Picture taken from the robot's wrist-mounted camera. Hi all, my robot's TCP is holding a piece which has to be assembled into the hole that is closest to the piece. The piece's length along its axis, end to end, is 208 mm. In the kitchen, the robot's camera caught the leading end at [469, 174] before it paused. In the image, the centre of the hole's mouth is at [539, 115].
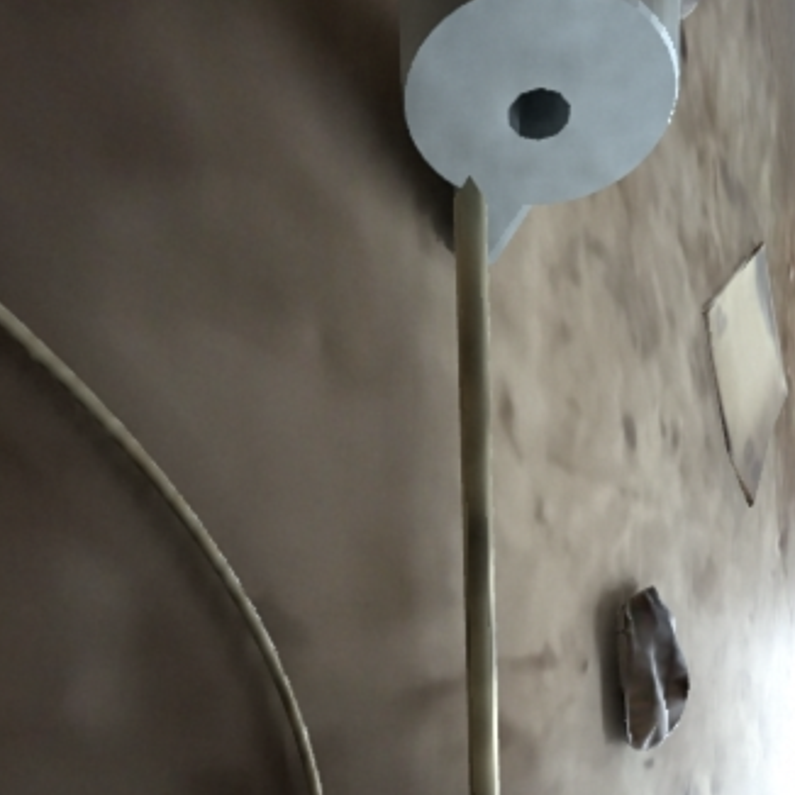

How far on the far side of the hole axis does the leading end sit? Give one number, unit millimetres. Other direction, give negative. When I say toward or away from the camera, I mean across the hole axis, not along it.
1.7

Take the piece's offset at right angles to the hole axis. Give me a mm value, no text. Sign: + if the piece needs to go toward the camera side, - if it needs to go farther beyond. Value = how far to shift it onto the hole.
1.7

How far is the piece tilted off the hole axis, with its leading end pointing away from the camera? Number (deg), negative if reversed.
-1

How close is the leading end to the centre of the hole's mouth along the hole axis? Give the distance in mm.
5.1 mm

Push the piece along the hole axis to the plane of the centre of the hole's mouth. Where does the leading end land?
[468, 128]
